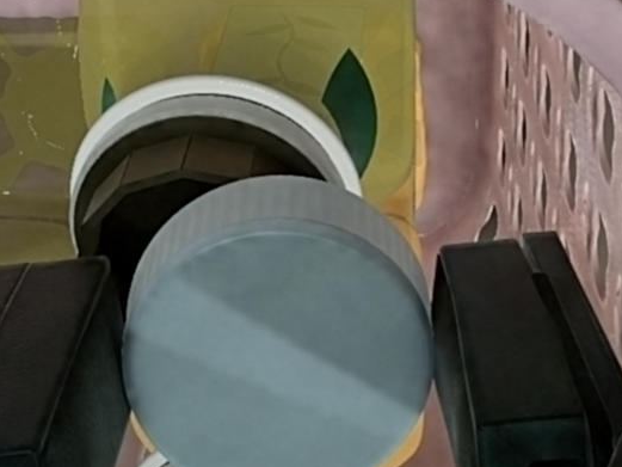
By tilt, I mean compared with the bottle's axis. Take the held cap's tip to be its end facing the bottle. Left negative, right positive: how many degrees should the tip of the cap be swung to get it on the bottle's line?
3.6°

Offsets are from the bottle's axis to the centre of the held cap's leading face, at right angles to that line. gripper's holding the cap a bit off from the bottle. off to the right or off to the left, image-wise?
to the right

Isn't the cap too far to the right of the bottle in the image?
Yes

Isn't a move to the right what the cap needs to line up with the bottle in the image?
No

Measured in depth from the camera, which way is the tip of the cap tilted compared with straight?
Away from the camera

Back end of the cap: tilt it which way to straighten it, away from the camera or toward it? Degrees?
Away from the camera, 11.5°

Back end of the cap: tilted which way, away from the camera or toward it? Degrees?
Toward the camera, 11.5°
